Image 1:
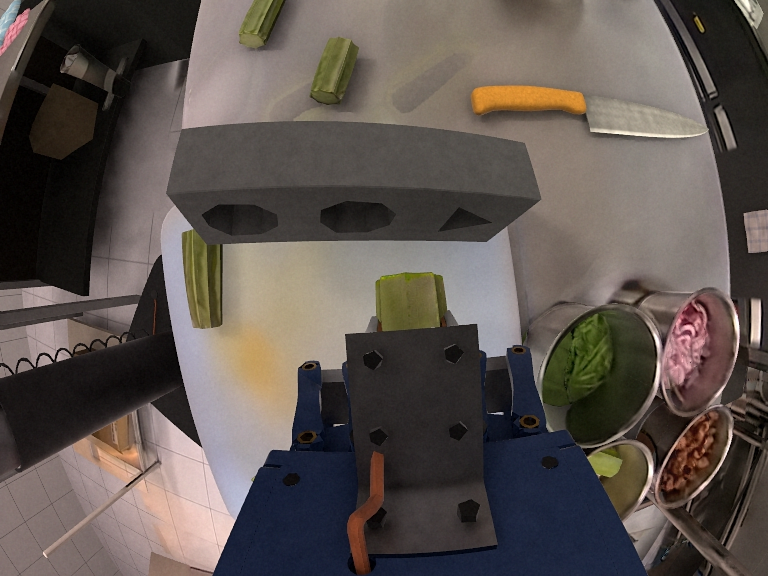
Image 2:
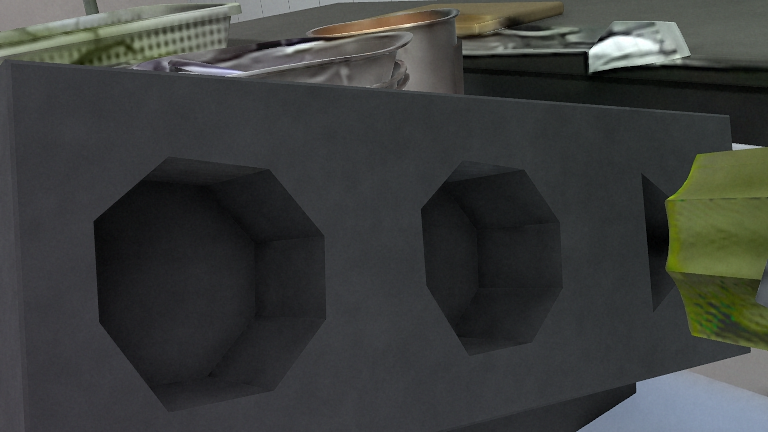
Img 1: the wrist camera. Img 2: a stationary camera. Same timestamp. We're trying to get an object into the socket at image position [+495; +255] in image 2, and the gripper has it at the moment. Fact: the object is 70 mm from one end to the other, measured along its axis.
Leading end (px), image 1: (407, 277)
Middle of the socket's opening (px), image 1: (356, 218)
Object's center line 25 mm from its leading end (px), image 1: (410, 321)
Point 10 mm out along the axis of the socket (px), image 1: (356, 234)
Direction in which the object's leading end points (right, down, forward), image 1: [-0.07, -0.99, 0.13]
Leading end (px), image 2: (710, 243)
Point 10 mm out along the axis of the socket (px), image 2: (528, 254)
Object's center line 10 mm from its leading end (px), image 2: (757, 245)
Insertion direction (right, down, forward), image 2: [-0.59, 0.08, 0.80]
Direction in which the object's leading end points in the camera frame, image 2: [-0.60, -0.01, 0.80]
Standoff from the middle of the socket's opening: 36 mm
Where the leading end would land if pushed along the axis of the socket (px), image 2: (575, 250)
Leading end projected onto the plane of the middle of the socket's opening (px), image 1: (401, 219)
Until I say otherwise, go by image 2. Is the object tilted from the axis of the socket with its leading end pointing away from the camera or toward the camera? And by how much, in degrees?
Toward, 1.0°
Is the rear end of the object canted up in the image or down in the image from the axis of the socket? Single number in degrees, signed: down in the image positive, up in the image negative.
+5.2
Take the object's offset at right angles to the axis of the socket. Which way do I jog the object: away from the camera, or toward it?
toward
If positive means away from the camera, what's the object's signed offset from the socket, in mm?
+27 mm
